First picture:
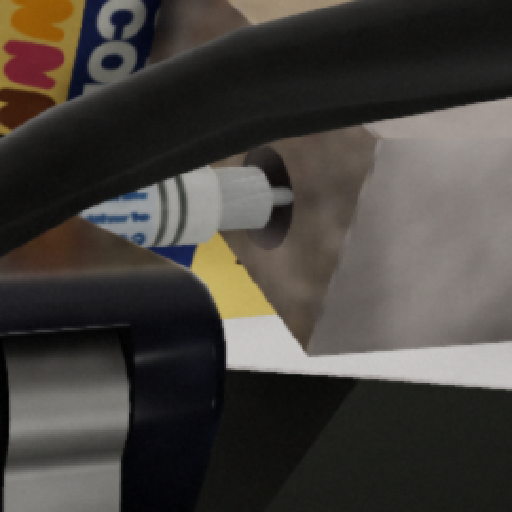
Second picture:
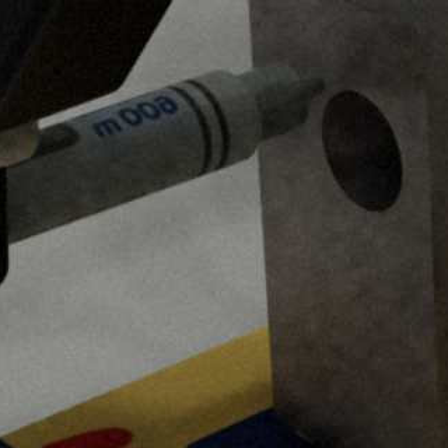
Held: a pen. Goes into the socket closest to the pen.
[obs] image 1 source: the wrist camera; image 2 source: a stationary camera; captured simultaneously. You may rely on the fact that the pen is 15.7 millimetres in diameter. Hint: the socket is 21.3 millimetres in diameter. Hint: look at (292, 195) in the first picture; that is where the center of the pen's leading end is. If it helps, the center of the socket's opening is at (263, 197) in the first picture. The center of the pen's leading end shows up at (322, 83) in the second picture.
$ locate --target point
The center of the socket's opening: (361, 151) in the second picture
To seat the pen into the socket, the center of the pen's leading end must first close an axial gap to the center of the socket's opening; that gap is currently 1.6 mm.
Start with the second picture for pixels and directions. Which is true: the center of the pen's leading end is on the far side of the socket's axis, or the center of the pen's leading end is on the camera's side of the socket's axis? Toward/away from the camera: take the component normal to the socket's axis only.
Far side
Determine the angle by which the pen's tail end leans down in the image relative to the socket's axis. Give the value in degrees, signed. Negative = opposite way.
0
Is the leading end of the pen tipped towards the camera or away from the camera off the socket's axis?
Away
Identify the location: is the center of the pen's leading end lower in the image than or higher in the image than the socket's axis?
Higher
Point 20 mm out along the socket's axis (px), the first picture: (174, 199)
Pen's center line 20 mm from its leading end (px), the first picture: (198, 200)
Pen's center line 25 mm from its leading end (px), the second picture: (205, 123)
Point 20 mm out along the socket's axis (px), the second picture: (268, 186)
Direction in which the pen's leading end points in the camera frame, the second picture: [0.76, -0.29, 0.58]
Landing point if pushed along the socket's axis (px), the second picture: (329, 80)
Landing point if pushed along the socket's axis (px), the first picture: (299, 195)
